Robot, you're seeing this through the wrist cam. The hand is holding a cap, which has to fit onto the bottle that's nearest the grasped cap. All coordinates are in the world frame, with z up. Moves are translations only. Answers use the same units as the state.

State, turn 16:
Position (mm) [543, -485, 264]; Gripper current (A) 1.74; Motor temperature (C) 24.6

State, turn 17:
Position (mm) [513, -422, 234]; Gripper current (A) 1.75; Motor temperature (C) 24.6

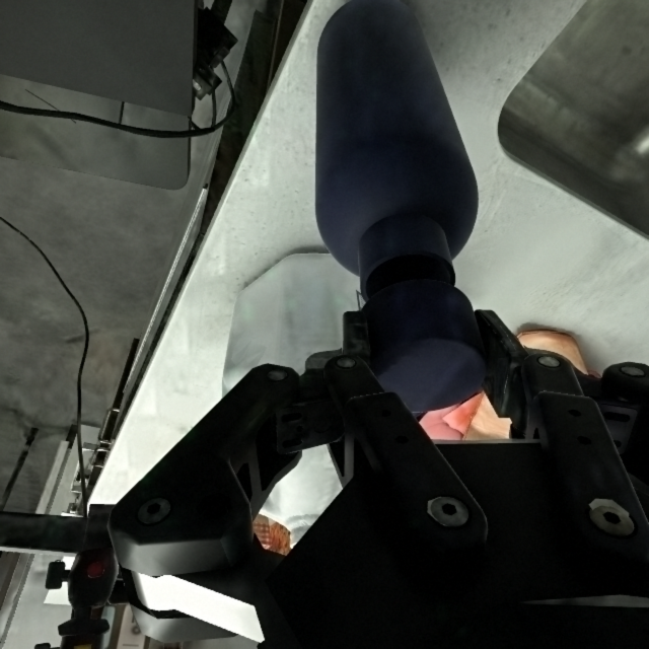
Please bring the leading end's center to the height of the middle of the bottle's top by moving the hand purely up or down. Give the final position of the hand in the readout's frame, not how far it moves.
[513, -422, 220]
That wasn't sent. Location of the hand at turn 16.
[543, -485, 264]
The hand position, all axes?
[513, -422, 234]
